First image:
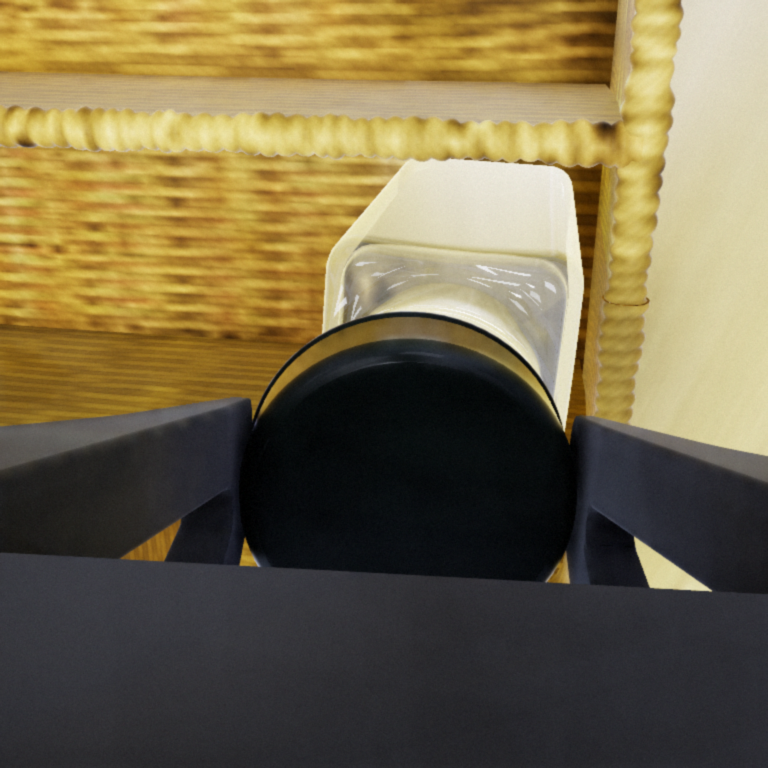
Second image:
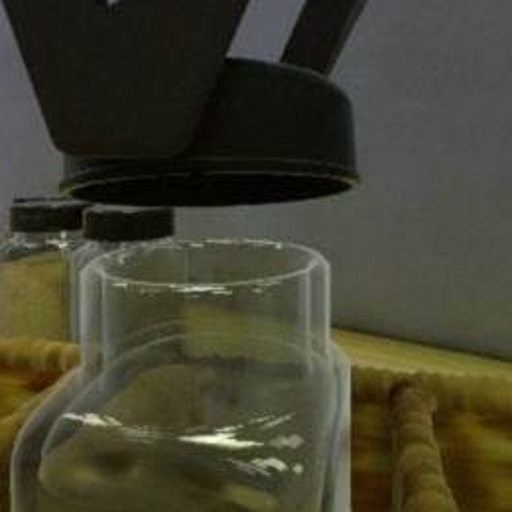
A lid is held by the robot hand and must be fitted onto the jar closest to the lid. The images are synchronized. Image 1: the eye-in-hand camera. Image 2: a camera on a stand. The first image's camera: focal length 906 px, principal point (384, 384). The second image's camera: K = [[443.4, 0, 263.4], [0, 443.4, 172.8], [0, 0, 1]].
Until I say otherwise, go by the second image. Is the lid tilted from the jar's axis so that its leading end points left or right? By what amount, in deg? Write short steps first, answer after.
Leading end at (216, 195)
10 mm back along its center line: (214, 131)
If it were straight, that would be at (215, 129)
The difference has a component of 1.1 px left
At about 6.54 px/mm, that's 1.1 / 6.54 = 0.2 mm
Its tail end leans asin(0.2 / 10) = 1° that way, so its leading end points right
So: right, 1°
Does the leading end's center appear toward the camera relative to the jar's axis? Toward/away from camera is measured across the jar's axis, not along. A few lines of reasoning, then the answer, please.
The second image: leading end at (216, 195), jar at (209, 257)
The first image: leading end at (406, 463), jar at (430, 421)
Let g be the gap along the axis, d the offset away from the second image's camera, and s the offset to the right in the second image
s ≈ 1.1 mm
In the second image it looks 9.2 mm out along the axis: 0.98 g + 0.19 d = 9.2
In the first image it looks -1.6 mm across the axis (right is positive): 0.85 d + 0.52 s = -1.6
Solving: g = 9.9 mm, d = -2.6 mm
So: yes
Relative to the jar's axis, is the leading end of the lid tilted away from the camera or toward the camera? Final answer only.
toward
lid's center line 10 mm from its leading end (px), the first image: (407, 496)
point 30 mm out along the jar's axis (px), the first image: (399, 532)
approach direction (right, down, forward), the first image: [0.17, -0.39, 0.91]
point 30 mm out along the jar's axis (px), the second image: (208, 66)
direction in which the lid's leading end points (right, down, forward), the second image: [0.04, 0.99, -0.16]
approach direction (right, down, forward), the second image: [0.00, 1.00, 0.01]
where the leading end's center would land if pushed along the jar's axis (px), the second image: (216, 260)
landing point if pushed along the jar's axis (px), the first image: (416, 432)
